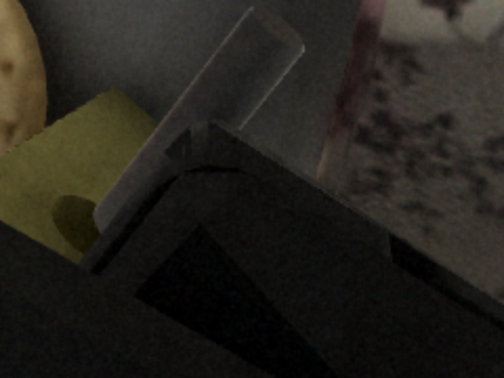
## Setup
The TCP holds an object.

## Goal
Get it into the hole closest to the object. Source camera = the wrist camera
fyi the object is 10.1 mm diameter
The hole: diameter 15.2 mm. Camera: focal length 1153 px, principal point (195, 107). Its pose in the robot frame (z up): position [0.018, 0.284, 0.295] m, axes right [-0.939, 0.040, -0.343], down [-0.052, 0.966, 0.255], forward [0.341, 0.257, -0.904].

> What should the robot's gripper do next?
Shift the object 3.9 mm left and 8.2 mm to the far side. Then push it straight in.
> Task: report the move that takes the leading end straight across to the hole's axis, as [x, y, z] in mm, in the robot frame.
[3.6, -3.0, -7.7]
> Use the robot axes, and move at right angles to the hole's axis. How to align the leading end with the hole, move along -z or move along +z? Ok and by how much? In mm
-z, 7.7 mm
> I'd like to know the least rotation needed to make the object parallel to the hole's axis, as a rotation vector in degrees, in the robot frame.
[-1, 1, -1]
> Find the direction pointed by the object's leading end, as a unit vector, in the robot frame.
[0.63, 0.78, 0.02]
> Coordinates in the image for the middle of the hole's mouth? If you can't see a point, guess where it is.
(89, 228)
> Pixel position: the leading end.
(114, 234)
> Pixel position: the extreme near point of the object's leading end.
(104, 247)
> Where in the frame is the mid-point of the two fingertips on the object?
(199, 155)
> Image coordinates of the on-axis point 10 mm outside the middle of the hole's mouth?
(121, 188)
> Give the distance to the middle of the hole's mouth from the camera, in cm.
19.9 cm
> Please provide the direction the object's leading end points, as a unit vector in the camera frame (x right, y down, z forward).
[-0.57, 0.72, 0.40]
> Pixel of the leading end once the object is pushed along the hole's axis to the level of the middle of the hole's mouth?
(90, 263)
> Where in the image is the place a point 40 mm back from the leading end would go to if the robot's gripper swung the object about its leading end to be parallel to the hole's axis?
(261, 54)
